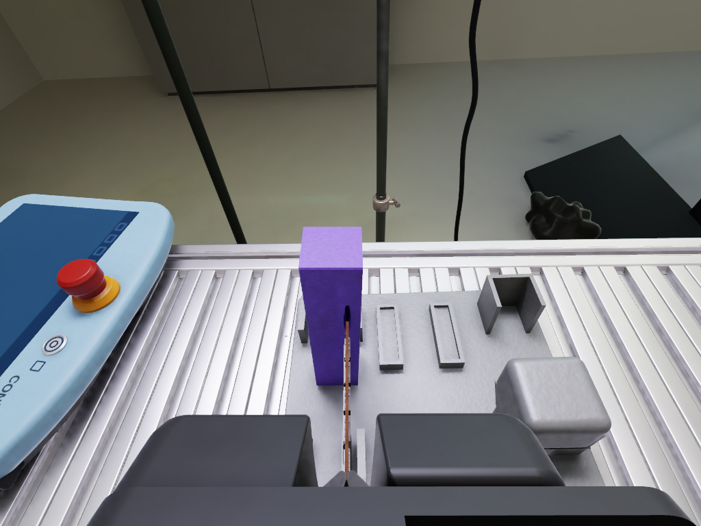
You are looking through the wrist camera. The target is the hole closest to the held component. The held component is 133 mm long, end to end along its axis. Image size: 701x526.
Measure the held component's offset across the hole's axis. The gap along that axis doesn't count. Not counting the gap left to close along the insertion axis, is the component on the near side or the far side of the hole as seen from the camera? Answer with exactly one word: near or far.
near

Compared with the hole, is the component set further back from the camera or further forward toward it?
Further forward

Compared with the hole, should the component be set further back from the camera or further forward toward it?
Further back
